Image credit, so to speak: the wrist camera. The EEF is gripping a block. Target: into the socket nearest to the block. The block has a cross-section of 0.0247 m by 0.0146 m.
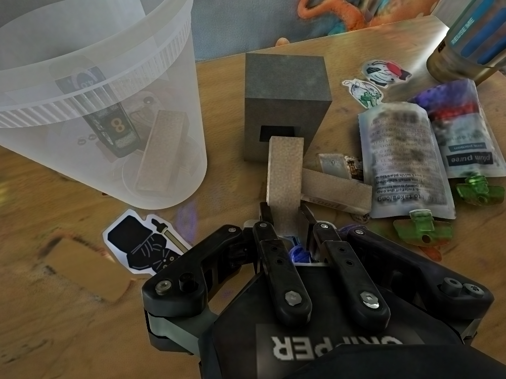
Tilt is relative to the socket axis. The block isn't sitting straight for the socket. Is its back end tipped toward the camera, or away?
Away
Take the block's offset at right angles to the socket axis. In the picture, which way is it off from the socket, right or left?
right
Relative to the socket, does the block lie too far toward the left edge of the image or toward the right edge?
It lies too far toward the right edge.
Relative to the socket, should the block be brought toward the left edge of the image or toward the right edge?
It should be brought toward the left edge.
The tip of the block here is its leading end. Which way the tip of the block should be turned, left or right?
It should be turned to the left.
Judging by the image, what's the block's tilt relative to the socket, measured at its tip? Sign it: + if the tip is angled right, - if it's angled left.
7°
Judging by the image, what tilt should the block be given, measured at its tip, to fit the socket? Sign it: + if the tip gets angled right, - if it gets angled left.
-7°
